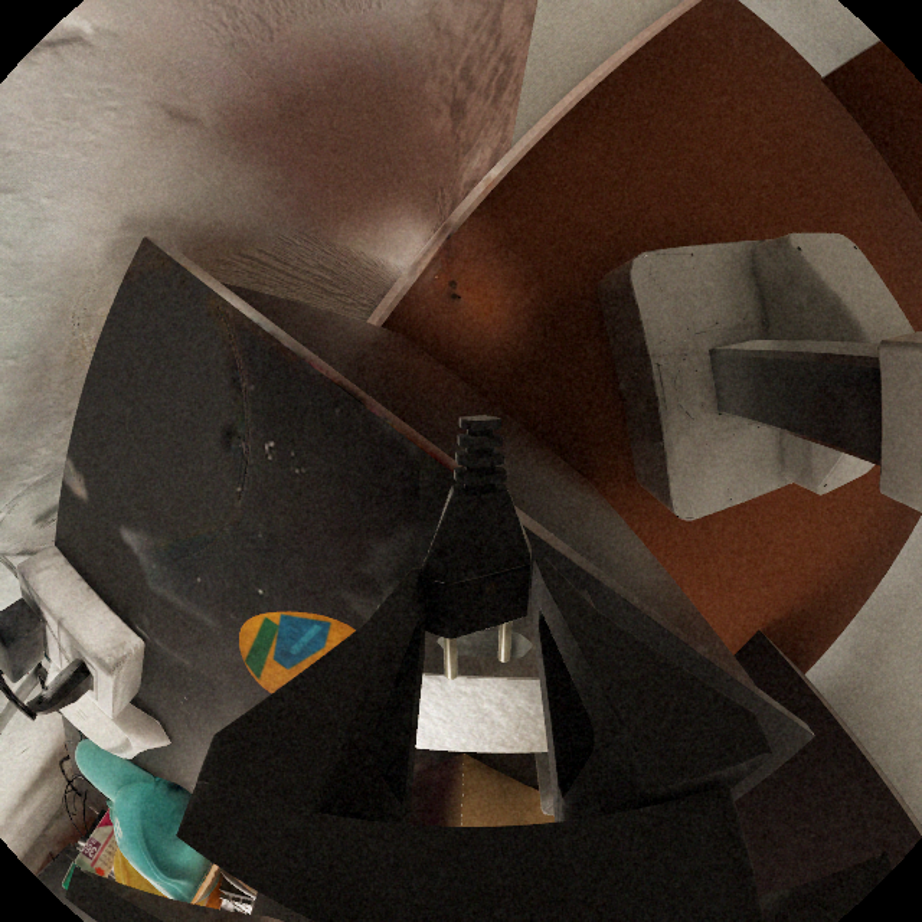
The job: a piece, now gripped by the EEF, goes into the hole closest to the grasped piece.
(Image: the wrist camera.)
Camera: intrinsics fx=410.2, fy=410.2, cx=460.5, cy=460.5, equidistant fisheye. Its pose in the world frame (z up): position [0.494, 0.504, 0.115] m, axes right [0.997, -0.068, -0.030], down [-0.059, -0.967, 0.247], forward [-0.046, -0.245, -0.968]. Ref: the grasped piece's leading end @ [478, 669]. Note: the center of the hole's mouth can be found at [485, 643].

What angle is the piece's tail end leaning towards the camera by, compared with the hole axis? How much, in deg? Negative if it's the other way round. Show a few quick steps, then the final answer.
Leading end at [478, 669]
50 mm back along its center line: [479, 530]
If it were straight, that would be at [492, 532]
The difference has a component of 1.3 px further from the camera
At about 1.51 px/mm, that's 1.3 / 1.51 = 0.9 mm
Its tail end leans asin(0.9 / 50) = 1° that way, so its leading end points nearer to the camera
Final answer: -1

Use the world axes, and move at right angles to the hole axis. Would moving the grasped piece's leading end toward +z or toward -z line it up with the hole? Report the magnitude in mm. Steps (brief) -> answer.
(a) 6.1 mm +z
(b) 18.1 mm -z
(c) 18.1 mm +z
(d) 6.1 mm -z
Move to the right ≈ 1.4 mm, along [0.99, -0.12, 0.08]
Move further from the camera ≈ 18.2 mm, along [0.08, -0.01, -1.00]
z: 1.4 × 0.08 + 18.2 × -1.0 = -18.1 mm
Final answer: b

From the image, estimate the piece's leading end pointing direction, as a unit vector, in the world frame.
[-0.06, -1.00, 0.02]

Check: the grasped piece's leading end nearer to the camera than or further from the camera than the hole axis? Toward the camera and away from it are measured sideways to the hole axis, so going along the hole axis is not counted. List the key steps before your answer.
Leading end at [478, 669], hole at [485, 643]
Gap along the axis ≈ 3.4 mm
Pushed straight in, it lands at [477, 677]
Its miss has a component of 33.9 px nearer to the camera
Scale that way ≈ 1.86 px/mm
Offset = 33.9 / 1.86 = 18.2 mm
Final answer: nearer

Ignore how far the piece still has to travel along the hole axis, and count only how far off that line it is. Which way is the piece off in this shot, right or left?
It's off to the left.

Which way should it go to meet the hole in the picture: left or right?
Right

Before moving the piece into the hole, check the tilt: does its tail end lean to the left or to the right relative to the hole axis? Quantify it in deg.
left, 4°

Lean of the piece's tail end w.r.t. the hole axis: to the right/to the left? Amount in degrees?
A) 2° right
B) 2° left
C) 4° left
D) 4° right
C

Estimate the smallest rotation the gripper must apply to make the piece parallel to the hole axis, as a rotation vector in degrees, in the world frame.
[1, 0, -4]
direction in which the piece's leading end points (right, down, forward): [0.01, 0.97, 0.22]
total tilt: 4°
